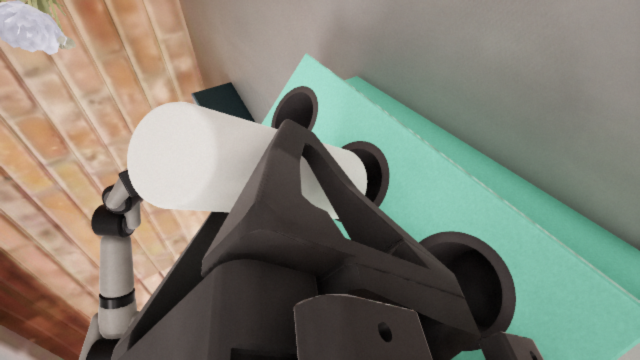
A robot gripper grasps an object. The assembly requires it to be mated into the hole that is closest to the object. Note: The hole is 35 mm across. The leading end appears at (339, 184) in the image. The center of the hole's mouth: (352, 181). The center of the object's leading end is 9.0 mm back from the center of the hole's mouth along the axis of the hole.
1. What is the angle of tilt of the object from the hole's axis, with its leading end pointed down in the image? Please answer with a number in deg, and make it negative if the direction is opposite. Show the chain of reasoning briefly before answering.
Leading end at (339, 184)
50 mm back along its center line: (256, 169)
If it were straight, that would be at (259, 156)
The difference has a component of 12.9 px down in the image
At about 2.59 px/mm, that's 12.9 / 2.59 = 5.0 mm
Its tail end leans asin(5.0 / 50) = 6° that way, so its leading end points up in the image
Final answer: -6

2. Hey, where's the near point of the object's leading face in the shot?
(366, 193)

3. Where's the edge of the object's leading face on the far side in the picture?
(316, 175)

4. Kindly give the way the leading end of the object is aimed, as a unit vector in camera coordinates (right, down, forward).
[0.68, 0.12, 0.72]

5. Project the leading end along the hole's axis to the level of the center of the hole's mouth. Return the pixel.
(350, 187)
